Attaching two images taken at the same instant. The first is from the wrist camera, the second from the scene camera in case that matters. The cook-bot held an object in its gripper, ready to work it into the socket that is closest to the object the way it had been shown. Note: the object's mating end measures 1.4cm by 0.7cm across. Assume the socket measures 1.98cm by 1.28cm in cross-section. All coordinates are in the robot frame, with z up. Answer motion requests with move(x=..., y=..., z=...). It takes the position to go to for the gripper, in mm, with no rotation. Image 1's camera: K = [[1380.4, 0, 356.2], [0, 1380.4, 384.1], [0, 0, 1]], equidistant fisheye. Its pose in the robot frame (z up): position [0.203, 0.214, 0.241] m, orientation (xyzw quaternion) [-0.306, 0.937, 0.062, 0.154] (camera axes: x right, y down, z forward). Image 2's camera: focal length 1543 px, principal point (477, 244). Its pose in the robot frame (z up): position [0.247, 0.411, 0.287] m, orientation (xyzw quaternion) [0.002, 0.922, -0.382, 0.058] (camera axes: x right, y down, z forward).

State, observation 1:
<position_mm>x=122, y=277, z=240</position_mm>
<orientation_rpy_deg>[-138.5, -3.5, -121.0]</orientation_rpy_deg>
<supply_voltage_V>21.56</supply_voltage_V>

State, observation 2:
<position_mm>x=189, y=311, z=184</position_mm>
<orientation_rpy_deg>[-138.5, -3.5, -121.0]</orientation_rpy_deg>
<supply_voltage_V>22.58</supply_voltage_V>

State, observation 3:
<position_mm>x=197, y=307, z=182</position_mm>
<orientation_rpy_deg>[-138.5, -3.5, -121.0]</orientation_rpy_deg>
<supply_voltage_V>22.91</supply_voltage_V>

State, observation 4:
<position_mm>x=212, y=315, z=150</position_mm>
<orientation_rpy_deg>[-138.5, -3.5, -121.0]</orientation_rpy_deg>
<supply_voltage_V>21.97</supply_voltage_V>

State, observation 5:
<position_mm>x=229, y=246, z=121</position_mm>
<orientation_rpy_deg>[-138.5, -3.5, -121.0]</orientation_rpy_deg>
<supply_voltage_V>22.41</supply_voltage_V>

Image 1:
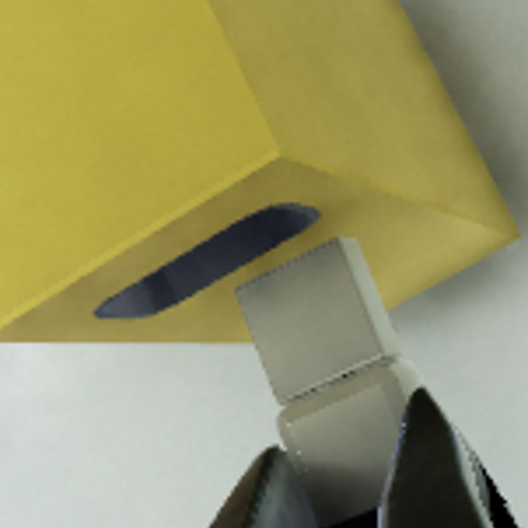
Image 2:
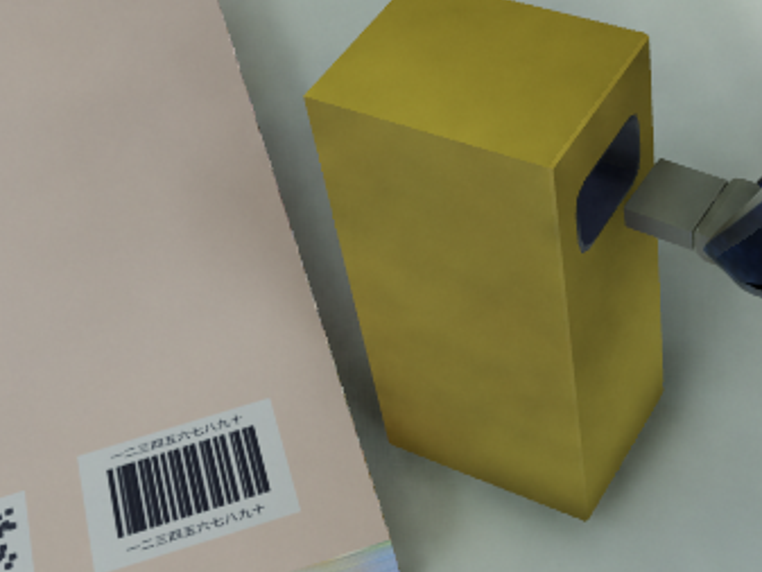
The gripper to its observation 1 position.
move(x=122, y=277, z=240)

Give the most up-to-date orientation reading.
[-138.5, -3.5, -121.0]

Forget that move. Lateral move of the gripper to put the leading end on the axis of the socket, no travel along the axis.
move(x=232, y=251, z=127)
